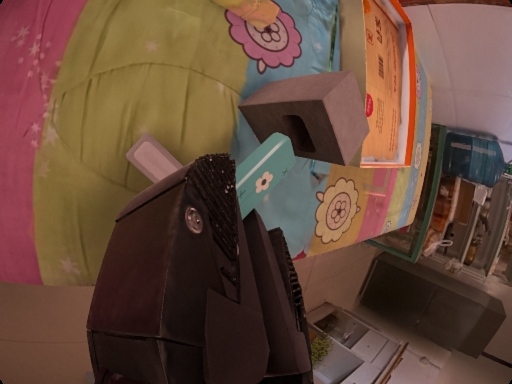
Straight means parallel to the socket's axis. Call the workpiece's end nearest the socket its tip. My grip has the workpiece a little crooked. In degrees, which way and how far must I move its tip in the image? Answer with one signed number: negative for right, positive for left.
2°
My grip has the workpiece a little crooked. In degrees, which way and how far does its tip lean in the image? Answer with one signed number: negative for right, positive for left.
-2°
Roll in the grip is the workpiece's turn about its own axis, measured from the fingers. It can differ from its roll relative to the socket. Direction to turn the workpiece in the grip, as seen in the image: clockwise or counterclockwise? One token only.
counterclockwise
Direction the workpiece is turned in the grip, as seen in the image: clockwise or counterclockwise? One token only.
clockwise
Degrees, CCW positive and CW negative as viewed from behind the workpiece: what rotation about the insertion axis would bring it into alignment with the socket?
16°
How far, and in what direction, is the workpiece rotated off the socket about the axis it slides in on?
16 degrees clockwise
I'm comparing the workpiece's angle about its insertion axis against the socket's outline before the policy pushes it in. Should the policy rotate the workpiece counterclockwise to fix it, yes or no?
Yes.
